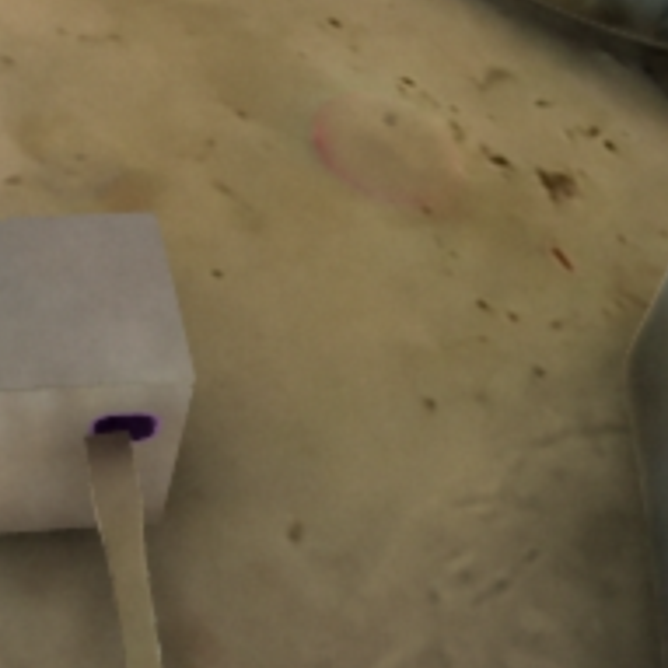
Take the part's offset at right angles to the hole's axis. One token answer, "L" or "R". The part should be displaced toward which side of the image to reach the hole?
R
